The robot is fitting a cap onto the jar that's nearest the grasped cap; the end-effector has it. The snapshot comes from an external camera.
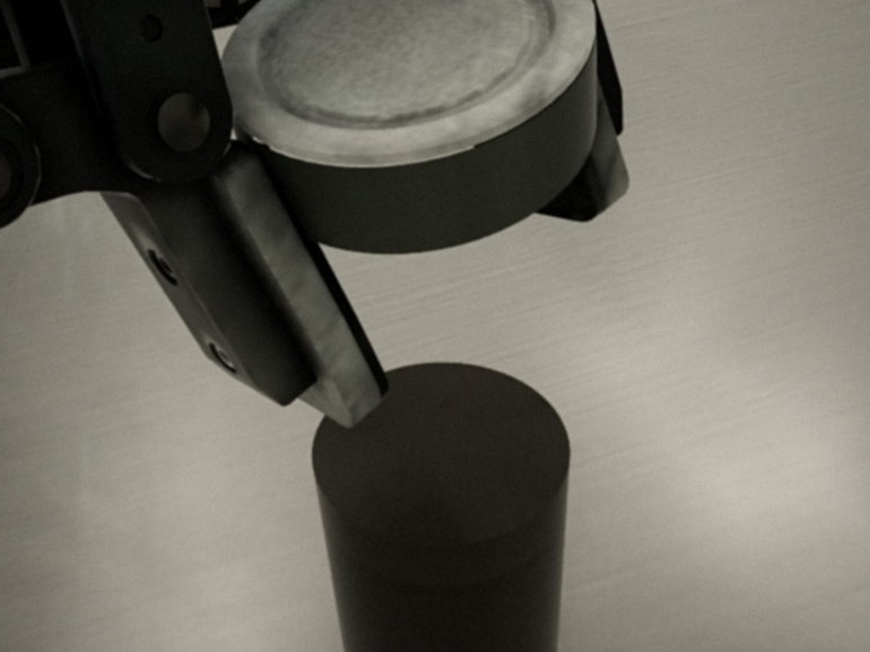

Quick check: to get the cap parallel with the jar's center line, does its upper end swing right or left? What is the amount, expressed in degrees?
Right, 5 degrees
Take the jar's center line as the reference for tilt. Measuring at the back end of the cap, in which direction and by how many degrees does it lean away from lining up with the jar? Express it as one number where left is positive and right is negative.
+5°
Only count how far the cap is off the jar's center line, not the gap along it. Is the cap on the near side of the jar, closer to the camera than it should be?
Yes
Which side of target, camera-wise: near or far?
Near.
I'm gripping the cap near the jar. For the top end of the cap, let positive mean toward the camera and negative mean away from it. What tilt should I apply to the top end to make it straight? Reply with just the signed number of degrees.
-11
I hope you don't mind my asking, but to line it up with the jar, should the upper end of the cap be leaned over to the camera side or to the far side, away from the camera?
Far side
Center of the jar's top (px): (438, 444)
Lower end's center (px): (416, 130)
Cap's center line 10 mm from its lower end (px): (404, 57)
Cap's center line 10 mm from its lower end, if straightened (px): (411, 47)
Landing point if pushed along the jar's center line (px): (436, 470)
